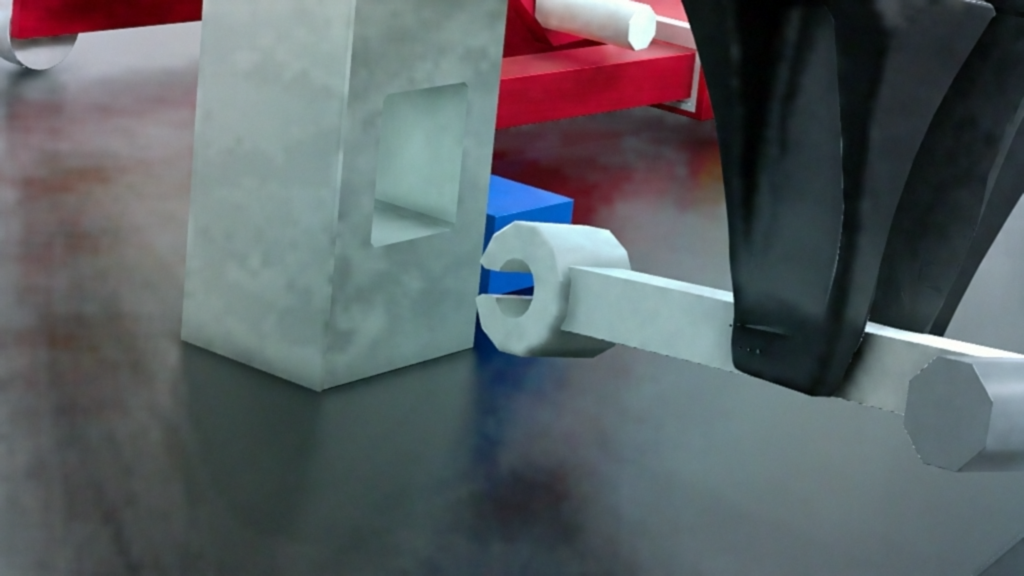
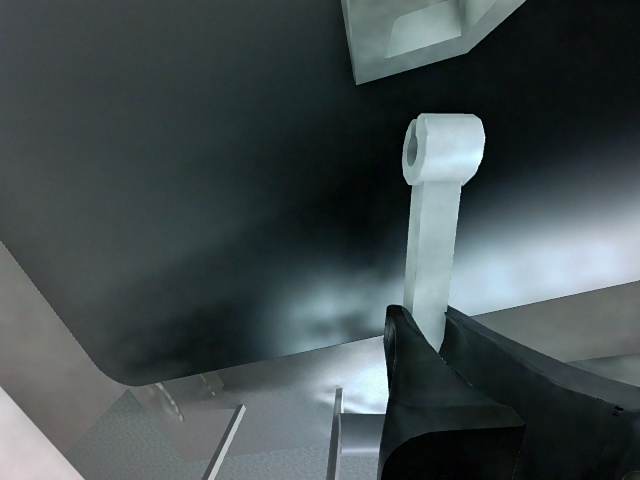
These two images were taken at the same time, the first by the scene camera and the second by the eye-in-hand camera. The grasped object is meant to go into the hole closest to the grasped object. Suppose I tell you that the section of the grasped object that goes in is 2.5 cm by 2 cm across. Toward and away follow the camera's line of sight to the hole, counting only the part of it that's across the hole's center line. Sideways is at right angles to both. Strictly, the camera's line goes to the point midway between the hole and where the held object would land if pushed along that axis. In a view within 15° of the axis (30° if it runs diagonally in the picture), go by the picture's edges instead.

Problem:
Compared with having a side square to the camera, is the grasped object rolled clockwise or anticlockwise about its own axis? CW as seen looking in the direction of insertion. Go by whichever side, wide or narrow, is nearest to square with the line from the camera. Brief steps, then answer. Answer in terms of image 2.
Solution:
Across its leading end, its midline runs from [414, 116] to [469, 116]
Square to the camera, that would run from [413, 119] to [473, 114]
So it's rolled about 23° clockwise
Answer: Clockwise
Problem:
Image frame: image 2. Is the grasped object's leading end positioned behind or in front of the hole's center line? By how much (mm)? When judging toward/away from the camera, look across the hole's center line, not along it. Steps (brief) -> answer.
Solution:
Image 2: leading end at [441, 116], hole at [436, 27]
Image 1: leading end at [514, 281], hole at [420, 163]
Let g be the gap along the axis, d the offset away from image 2's camera, and s the offset to the right in image 2
s ≈ -0.4 mm
In image 2 it looks 26.9 mm out along the axis: 0.96 g + 0.26 d = 26.9
In image 1 it looks 16.6 mm across the axis (down is positive): 0.84 d - 0.55 s = 16.6
Solving: g = 22.7 mm, d = 19.5 mm
Answer: 19.5 mm behind
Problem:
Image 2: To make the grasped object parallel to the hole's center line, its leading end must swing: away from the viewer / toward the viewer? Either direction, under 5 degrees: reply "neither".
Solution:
Toward
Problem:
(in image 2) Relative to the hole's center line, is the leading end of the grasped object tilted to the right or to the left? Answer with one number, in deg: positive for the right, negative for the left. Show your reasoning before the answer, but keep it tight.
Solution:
Leading end at [441, 116]
50 mm back along its center line: [429, 249]
If it were straight, that would be at [452, 243]
The difference has a component of 22.5 px to the left
At about 2.66 px/mm, that's 22.5 / 2.66 = 8.5 mm
Its rear end leans asin(8.5 / 50) = 10° that way, so its leading end points to the right
Answer: 10
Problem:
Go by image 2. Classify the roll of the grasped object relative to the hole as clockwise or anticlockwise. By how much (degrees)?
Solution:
9 degrees clockwise
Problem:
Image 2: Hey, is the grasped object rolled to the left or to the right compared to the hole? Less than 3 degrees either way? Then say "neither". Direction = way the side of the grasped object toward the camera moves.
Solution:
Right
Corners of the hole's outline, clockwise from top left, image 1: [383, 94], [469, 81], [454, 229], [370, 248]
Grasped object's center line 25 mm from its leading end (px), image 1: [598, 300]
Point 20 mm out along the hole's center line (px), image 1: [498, 187]
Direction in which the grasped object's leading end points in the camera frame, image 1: [-0.63, -0.15, 0.76]
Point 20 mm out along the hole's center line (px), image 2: [442, 105]
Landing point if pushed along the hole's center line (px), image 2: [436, 46]
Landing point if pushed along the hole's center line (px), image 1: [427, 252]
